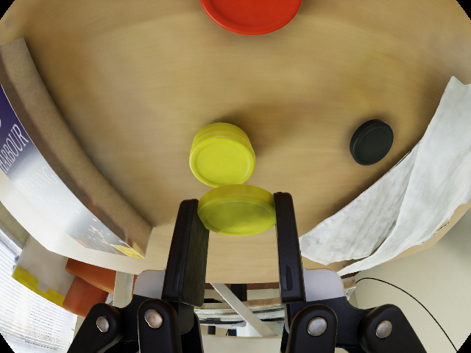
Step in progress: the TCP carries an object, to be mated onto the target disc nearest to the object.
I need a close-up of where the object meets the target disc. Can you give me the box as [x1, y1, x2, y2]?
[150, 100, 310, 260]
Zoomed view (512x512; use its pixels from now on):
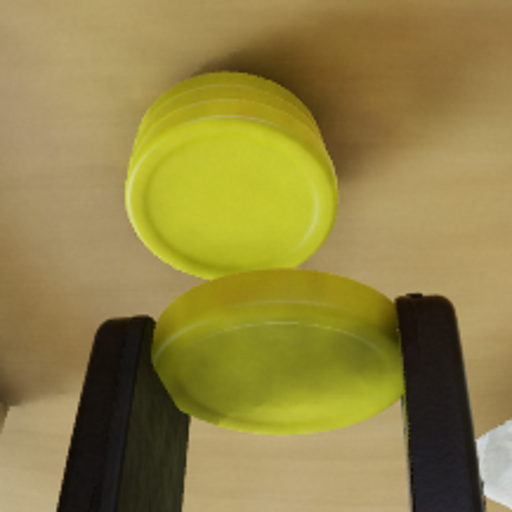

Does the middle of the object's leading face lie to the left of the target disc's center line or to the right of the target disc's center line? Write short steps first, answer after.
Leading end at (282, 344), target disc at (230, 210)
Gap along the axis ≈ 22.9 mm
Pushed straight on, it lands at (281, 224)
Its miss has a component of 51.3 px to the right
Scale that way ≈ 6.76 px/mm
Offset = 51.3 / 6.76 = 7.6 mm
=> Right

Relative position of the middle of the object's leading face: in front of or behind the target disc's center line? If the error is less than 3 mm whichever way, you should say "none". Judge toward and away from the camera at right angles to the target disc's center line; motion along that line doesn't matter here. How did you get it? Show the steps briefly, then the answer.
Leading end at (282, 344), target disc at (230, 210)
Gap along the axis ≈ 22.9 mm
Pushed straight on, it lands at (281, 224)
Its miss has a component of 11.9 px away from the viewer
Scale that way ≈ 5.16 px/mm
Offset = 11.9 / 5.16 = 2.3 mm
=> none

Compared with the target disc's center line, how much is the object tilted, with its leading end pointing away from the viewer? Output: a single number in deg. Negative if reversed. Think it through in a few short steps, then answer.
If it were straight, the object would be seen about 52° from end-on
It's seen about 58° from end-on
Its tail end leans 58 - 52 = 6° away from the viewer, so its leading end points toward the viewer
=> -6
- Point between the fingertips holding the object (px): (284, 350)
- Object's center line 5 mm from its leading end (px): (282, 380)
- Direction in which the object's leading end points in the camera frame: [0.01, -0.75, 0.66]
